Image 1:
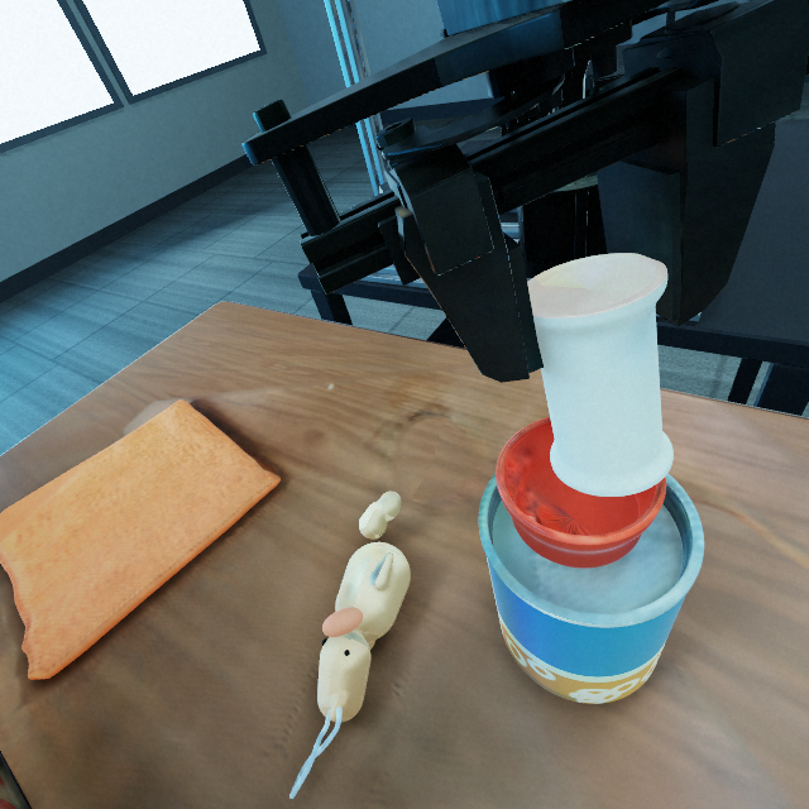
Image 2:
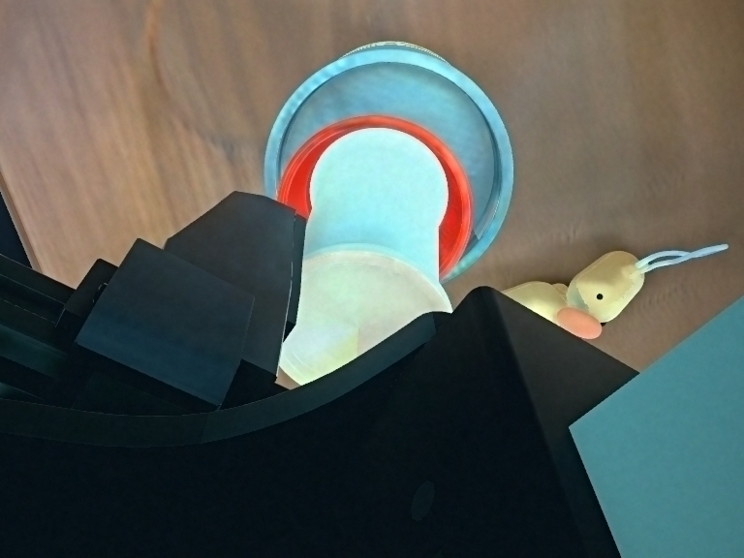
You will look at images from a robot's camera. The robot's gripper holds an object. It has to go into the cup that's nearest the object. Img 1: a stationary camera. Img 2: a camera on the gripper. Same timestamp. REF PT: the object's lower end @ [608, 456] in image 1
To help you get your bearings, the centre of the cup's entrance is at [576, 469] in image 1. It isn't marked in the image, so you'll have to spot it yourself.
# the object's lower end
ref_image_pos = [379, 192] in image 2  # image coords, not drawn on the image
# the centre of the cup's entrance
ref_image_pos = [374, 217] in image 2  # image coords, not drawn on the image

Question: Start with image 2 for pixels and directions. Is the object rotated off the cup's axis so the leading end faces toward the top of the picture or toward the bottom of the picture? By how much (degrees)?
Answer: Up, 11°
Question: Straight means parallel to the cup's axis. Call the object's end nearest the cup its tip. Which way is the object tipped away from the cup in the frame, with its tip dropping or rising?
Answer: rising
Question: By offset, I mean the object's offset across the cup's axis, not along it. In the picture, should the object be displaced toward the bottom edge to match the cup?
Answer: Yes
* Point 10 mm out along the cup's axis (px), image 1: [577, 448]
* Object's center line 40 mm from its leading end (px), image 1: [591, 321]
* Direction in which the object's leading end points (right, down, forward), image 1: [0.32, 0.79, 0.51]
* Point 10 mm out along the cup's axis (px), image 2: [372, 229]
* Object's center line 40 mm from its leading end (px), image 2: [362, 299]
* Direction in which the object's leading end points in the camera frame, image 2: [0.07, -0.55, 0.83]
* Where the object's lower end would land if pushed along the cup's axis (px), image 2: [380, 176]
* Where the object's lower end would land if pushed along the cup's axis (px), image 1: [605, 489]
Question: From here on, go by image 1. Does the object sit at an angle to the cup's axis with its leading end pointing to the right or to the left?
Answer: Right
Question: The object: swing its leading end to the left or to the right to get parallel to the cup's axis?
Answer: Left
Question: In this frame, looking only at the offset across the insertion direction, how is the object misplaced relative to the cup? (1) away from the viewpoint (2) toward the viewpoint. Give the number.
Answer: 2
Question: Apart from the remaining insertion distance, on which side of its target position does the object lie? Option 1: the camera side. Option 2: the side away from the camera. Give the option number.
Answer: 1
